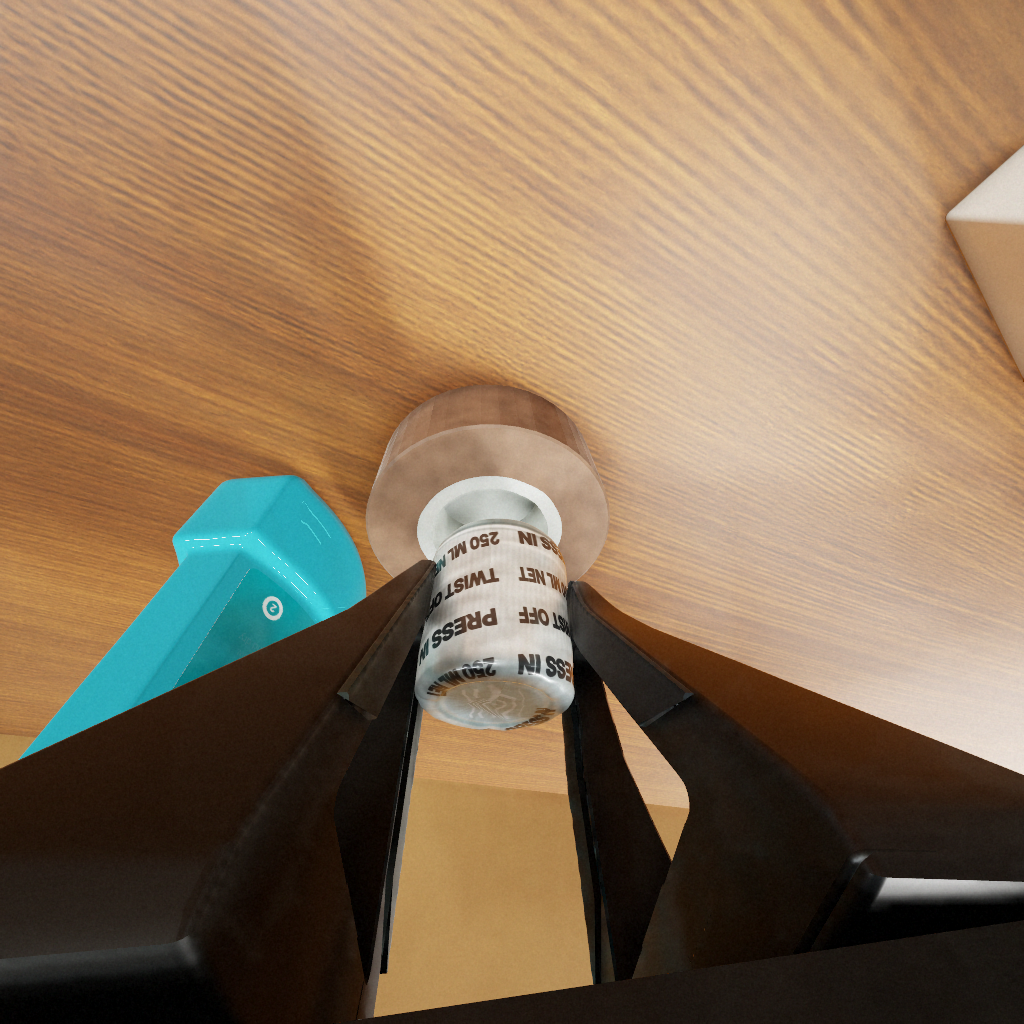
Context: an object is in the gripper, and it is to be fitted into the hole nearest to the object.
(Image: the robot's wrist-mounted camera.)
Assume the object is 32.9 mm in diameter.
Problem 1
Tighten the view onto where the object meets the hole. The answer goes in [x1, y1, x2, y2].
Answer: [280, 370, 650, 740]
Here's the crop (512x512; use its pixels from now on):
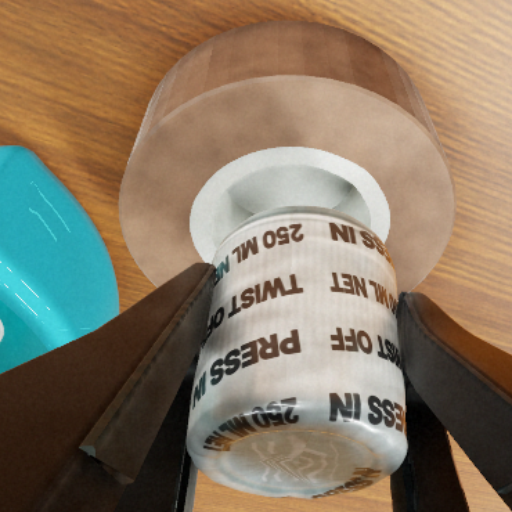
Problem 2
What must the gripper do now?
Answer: Tilt the object's rear end 3 degrees to the right and 6 degrees toward the viewer, pivoting on its leading end. Shift the object 2.2 mm to the left and 5.2 mm away from the viewer. Then push it straight in.
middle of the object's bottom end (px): (303, 261)
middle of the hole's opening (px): (290, 229)
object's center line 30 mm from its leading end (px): (298, 419)
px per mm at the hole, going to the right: 4.7
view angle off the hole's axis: 42 degrees
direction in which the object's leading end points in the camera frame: [0.00, -0.70, 0.72]
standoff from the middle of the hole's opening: 14.9 mm
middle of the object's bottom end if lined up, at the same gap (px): (292, 281)
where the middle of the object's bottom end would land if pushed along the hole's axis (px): (300, 209)
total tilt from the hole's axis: 7 degrees
